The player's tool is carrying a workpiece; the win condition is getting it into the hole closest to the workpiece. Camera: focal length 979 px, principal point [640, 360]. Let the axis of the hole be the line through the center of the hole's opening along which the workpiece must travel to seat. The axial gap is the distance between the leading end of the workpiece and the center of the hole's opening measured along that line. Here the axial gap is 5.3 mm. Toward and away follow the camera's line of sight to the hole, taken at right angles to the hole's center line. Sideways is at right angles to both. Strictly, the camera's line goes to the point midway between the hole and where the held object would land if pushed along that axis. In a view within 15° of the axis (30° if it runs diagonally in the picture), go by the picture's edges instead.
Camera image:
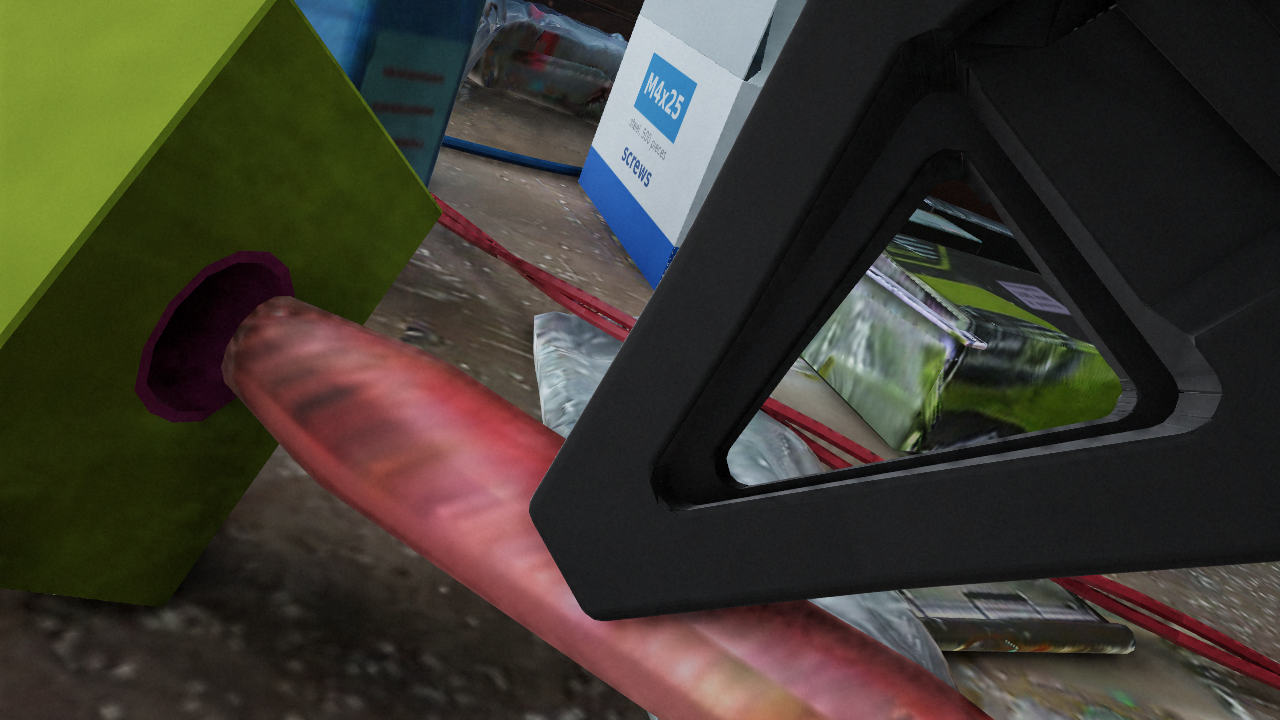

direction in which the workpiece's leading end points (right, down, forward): [-0.83, -0.49, 0.26]
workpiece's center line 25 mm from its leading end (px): [411, 441]
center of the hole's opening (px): [220, 338]
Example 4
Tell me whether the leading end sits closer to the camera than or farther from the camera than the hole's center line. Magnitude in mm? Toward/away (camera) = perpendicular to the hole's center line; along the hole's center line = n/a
0.0 mm
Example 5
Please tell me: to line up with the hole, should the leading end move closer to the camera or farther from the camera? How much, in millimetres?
0.0 mm
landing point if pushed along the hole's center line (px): [232, 323]
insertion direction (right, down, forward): [-0.84, -0.47, 0.27]
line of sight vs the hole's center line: 54 degrees
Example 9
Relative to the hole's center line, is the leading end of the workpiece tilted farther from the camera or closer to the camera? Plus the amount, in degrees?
1 degree closer
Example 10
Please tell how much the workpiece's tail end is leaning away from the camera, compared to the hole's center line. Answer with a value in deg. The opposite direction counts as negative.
+1
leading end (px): [262, 342]
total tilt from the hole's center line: 2 degrees
